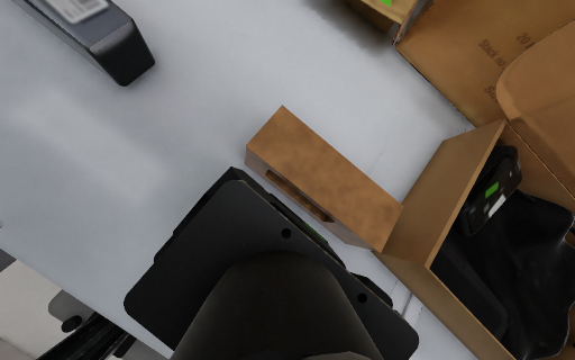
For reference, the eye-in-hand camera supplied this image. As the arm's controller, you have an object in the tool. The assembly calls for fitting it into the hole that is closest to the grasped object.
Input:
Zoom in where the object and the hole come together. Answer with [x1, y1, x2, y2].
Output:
[220, 140, 370, 290]
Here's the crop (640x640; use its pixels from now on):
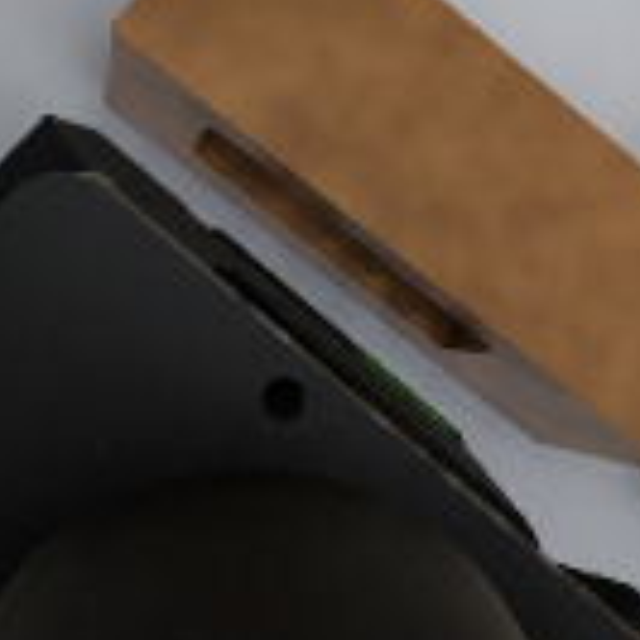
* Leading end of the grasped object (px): [331, 331]
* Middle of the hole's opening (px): [336, 246]
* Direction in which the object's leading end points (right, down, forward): [0.62, -0.73, 0.29]
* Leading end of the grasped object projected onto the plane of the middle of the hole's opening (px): [370, 274]
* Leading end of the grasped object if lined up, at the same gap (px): [296, 303]
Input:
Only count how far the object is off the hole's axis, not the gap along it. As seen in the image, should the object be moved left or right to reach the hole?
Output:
Left
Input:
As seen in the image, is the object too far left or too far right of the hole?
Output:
Too far right
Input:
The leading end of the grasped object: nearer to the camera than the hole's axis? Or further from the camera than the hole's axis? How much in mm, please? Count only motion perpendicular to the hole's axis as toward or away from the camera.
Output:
Unclear from this view: probably between 7.0 mm nearer and 11.0 mm further. I'd look again from closer, or from another side.
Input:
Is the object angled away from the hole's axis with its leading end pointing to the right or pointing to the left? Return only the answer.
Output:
Right
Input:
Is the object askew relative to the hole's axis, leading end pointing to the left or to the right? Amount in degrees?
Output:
3° right
